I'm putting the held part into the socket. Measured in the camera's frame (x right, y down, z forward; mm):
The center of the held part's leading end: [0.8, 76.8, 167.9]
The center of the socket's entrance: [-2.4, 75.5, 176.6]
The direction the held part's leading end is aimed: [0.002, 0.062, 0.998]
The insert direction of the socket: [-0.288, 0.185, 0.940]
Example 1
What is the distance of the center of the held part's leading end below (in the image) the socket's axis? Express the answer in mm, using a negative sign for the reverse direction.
+3.0

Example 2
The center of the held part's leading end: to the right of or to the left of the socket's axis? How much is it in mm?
right, 0.7 mm

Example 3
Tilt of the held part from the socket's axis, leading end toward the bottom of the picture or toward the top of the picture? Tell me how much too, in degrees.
up, 8°

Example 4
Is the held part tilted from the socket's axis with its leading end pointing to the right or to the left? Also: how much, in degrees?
right, 17°
